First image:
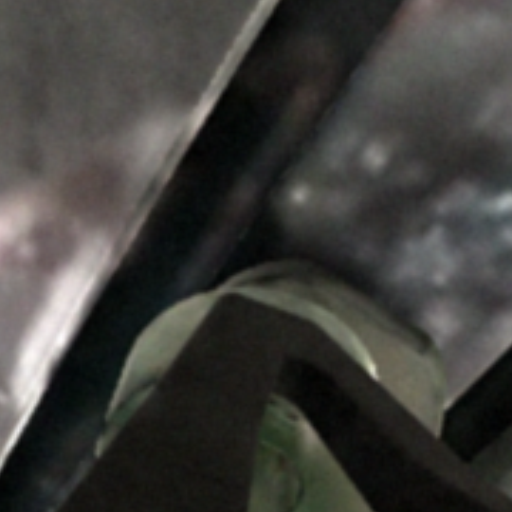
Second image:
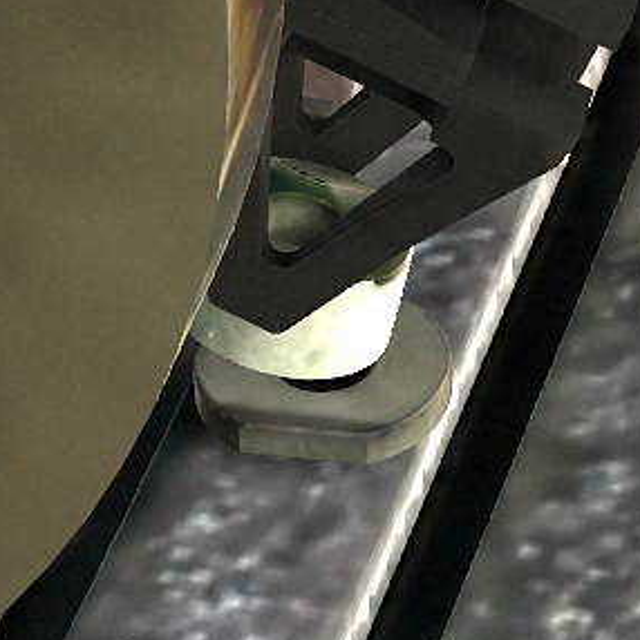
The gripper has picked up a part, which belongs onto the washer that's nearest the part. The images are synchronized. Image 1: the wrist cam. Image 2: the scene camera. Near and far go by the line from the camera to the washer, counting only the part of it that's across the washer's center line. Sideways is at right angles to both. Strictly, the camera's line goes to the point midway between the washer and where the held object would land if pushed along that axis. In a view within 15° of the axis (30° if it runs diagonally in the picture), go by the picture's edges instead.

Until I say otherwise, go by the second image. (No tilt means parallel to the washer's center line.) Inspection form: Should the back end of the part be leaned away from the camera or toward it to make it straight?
The back end should be leaned 4° toward the camera.
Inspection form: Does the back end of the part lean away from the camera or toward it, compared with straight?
The back end leans 4° away from the camera.
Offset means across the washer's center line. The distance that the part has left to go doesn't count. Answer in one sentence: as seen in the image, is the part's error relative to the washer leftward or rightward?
Its error is leftward.
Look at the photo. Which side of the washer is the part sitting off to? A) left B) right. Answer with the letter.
A
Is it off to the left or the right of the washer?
left
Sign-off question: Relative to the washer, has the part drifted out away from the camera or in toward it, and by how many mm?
Out away from the camera, 3.0 mm
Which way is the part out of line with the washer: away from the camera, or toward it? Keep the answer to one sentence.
It is out of line away from the camera.
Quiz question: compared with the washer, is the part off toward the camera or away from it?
Away from it
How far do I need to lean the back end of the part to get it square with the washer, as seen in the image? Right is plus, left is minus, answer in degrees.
-15°
